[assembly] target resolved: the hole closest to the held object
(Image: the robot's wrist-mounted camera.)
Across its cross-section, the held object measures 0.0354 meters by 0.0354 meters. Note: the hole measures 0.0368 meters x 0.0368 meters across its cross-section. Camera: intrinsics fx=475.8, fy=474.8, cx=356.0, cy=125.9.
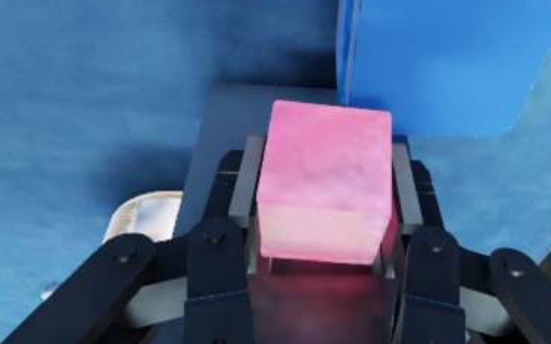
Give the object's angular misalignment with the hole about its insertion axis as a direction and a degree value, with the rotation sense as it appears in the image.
clockwise 4 deg
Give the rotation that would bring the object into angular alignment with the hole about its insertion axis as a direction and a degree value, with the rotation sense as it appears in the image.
anticlockwise 4 deg
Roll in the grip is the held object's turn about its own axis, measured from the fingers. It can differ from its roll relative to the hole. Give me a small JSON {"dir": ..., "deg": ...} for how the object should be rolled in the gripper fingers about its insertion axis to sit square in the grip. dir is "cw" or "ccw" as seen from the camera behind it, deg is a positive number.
{"dir": "ccw", "deg": 3}
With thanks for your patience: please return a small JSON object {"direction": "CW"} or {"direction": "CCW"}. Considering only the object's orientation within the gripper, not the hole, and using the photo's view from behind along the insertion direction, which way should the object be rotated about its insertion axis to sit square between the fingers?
{"direction": "CCW"}
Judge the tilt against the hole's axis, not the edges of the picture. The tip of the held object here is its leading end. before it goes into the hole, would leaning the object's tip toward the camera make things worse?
no
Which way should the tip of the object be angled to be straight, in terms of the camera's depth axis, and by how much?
Toward the camera, 10°
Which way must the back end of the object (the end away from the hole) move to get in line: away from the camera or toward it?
Away from the camera
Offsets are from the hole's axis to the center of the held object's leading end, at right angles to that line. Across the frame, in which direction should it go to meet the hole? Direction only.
right
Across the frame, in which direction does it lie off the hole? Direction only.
left
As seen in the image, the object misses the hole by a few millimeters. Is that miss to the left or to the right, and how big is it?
To the left, 2.2 mm
